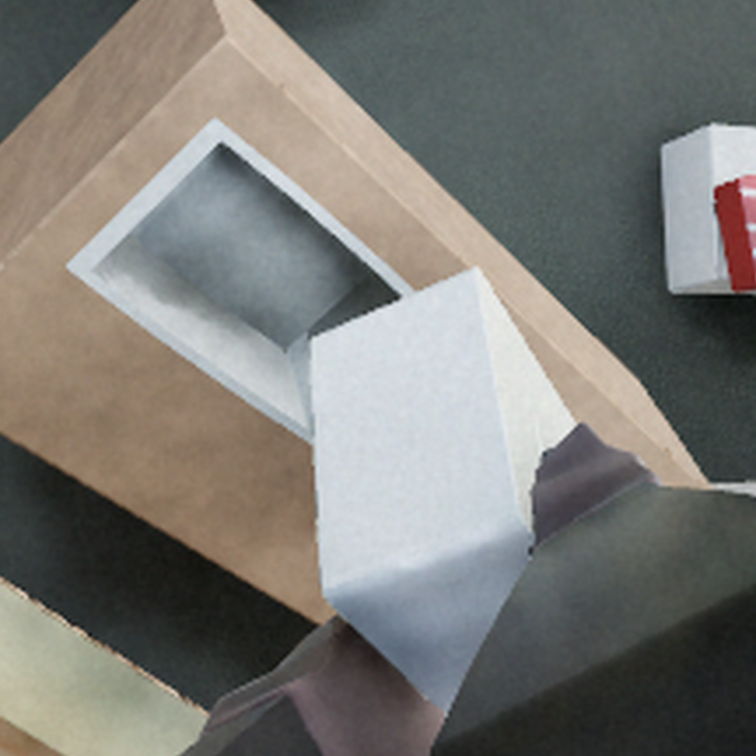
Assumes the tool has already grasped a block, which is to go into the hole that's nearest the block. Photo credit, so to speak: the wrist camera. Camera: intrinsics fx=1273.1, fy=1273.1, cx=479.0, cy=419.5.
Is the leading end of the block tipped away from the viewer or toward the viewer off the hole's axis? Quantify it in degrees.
Toward, 8°

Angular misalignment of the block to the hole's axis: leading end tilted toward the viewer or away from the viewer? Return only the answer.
Toward

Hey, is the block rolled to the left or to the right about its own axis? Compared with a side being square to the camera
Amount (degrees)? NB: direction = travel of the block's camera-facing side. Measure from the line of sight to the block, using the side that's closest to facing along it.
Left, 19°

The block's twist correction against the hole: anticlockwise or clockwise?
The twist correction is anticlockwise.

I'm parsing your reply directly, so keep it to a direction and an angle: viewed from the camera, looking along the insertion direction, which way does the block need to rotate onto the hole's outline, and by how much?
counterclockwise 13°

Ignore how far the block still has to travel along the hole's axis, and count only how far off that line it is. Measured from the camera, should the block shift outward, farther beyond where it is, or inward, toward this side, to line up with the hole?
Inward

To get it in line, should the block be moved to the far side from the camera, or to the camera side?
To the camera side, 5.8 mm.

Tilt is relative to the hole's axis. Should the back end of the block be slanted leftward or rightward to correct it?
It should be slanted rightward.

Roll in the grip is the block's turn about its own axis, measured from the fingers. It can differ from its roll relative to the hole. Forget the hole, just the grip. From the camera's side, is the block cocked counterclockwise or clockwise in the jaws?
clockwise
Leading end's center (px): [459, 394]
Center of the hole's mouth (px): [269, 297]
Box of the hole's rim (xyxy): [87, 138, 431, 432]
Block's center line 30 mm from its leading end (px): [490, 592]
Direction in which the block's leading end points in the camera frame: [-0.12, -0.73, 0.68]
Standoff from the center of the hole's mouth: 28.3 mm
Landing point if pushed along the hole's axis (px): [406, 283]
